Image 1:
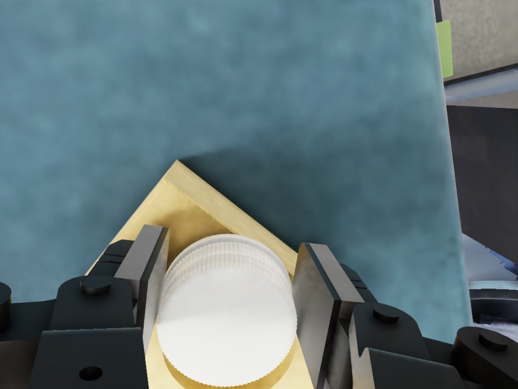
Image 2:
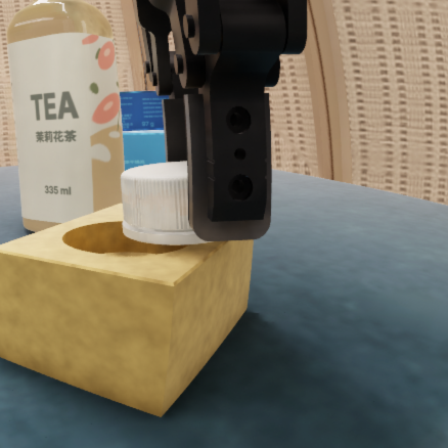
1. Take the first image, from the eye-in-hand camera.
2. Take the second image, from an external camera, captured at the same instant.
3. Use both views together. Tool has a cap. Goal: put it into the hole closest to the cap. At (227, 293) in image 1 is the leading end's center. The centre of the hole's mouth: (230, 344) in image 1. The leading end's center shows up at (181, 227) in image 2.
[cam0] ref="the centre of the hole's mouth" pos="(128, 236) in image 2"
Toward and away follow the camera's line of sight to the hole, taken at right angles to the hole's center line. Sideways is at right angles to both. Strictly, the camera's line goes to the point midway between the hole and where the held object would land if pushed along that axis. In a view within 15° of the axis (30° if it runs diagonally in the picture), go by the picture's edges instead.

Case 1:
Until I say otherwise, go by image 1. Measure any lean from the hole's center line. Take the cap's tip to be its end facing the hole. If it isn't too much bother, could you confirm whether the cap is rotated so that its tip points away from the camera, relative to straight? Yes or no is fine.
No
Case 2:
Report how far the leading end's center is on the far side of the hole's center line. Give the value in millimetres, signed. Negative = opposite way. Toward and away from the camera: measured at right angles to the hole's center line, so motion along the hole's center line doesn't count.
-18
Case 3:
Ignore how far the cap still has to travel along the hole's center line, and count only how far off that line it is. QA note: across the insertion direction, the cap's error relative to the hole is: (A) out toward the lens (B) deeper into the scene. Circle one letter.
A
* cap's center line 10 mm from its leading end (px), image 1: (227, 311)
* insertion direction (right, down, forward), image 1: [-0.08, -0.22, 0.97]
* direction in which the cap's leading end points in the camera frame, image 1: [-0.08, -0.28, 0.96]
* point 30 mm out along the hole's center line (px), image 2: (126, 136)
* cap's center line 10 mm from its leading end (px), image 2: (180, 196)
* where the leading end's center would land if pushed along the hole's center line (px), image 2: (181, 232)
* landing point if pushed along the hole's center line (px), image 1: (227, 291)
